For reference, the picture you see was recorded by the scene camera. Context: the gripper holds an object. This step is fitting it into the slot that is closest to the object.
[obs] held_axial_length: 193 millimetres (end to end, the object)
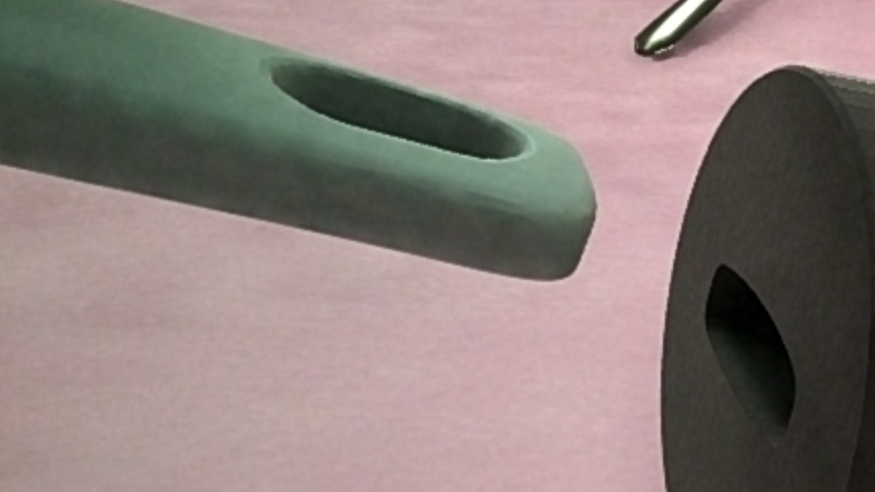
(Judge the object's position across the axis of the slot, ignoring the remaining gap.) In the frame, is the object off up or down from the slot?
up
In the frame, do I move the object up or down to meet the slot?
down
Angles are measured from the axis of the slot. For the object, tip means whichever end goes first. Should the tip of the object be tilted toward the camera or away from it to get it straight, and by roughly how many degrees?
Toward the camera, 4°
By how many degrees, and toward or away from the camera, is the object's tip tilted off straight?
4 degrees, away from the camera.
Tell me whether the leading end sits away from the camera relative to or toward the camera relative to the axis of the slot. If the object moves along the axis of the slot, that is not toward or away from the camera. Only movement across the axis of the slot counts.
Away
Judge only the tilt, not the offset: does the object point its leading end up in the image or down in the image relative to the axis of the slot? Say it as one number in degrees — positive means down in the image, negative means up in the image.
8
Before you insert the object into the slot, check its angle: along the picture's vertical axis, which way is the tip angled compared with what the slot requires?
Down
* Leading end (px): [579, 206]
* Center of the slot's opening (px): [746, 347]
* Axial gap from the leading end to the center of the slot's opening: 14.5 mm
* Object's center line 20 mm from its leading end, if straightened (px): [290, 170]
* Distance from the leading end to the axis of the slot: 10.3 mm
